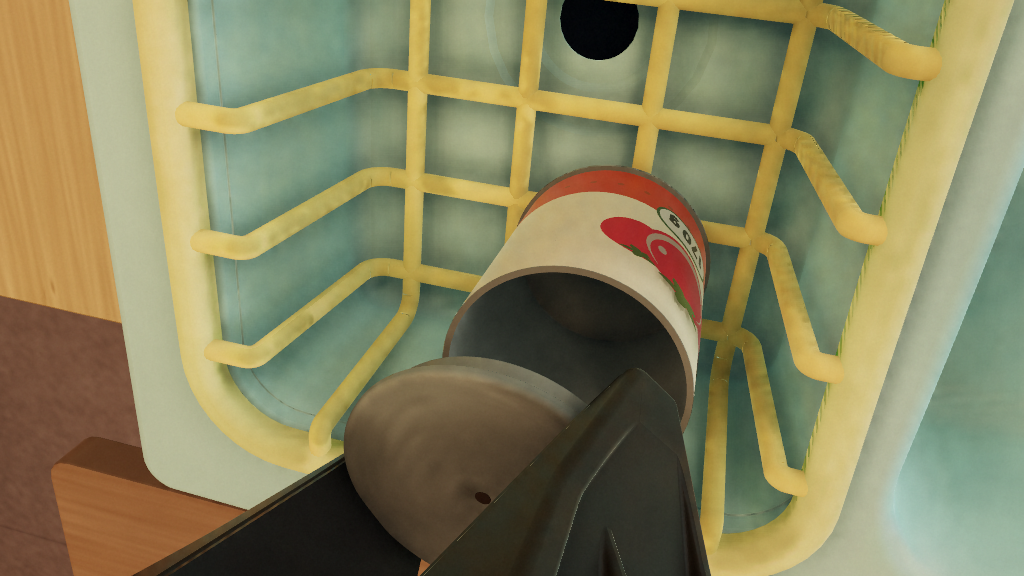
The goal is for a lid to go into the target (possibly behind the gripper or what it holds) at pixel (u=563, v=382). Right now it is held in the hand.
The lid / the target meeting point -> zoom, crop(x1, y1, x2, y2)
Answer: crop(280, 116, 740, 576)
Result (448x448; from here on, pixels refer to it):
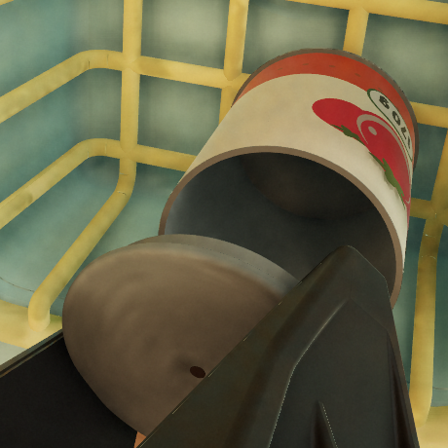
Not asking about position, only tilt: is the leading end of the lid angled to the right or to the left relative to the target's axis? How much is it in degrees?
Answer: Right, 1 degree
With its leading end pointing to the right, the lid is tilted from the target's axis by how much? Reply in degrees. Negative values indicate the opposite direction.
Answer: 1
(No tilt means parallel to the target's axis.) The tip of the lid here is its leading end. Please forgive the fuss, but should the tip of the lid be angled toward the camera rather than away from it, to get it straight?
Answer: No
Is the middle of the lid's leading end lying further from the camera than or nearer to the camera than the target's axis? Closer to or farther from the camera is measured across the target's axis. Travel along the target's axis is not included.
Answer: Further
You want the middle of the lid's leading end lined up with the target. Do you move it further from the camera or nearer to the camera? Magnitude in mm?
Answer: Nearer, 3.7 mm
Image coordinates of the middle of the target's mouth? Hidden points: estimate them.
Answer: [276, 259]
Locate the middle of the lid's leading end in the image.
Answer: [214, 337]
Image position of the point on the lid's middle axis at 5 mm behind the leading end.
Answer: [203, 360]
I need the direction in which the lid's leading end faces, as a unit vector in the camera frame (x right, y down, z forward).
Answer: [0.31, -0.55, 0.78]
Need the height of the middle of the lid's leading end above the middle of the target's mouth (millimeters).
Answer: 21.3 mm
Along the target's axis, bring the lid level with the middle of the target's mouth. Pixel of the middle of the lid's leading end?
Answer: [245, 264]
